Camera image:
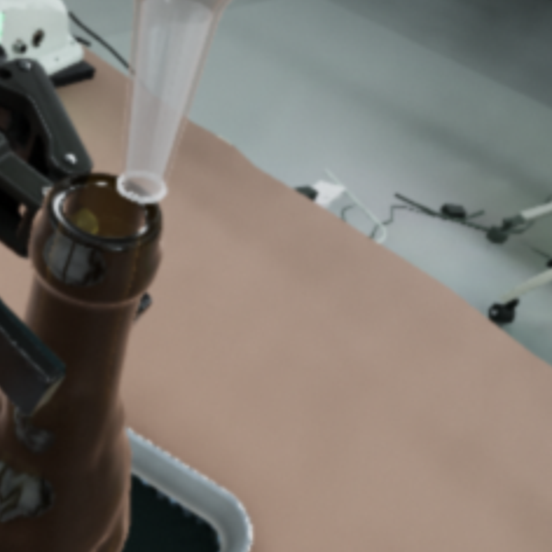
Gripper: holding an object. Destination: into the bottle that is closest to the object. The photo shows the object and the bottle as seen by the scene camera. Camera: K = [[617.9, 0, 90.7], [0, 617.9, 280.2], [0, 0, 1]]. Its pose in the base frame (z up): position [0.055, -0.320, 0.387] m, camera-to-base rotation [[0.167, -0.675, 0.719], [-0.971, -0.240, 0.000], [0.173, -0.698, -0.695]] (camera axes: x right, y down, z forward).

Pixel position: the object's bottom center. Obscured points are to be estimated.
(140, 189)

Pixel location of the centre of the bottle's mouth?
(105, 207)

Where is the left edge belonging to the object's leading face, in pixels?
(115, 184)

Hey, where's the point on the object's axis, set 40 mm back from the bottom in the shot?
(173, 22)

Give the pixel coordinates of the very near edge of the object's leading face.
(137, 203)

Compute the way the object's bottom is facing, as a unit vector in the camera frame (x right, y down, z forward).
[-0.11, 0.72, 0.68]

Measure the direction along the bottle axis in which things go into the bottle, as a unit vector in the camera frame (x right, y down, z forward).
[-0.17, 0.70, 0.70]

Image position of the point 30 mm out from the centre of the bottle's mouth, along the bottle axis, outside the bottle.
(133, 92)

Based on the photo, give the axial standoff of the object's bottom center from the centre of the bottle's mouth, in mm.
2 mm

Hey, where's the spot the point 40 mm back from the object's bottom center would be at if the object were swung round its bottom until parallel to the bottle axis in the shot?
(187, 26)

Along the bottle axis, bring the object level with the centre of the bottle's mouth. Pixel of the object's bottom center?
(138, 197)

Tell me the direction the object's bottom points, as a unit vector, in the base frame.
[-0.01, -0.07, -1.00]

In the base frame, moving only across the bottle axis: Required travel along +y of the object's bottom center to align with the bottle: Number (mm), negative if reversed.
7

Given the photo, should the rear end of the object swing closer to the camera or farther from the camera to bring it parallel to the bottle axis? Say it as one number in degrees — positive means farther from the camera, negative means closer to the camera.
-1

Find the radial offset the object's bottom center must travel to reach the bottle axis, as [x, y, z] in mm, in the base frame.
[-7.5, 7.3, 0.0]

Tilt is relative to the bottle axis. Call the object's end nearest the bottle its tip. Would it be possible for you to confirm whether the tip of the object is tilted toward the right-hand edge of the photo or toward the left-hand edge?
It is tilted toward the right-hand edge.

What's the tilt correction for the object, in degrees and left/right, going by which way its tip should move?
4° left

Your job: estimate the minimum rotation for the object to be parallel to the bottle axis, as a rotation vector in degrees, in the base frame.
[4, -1, 0]

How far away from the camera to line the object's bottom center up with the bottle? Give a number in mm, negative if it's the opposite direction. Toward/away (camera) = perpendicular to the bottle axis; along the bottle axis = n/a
-8
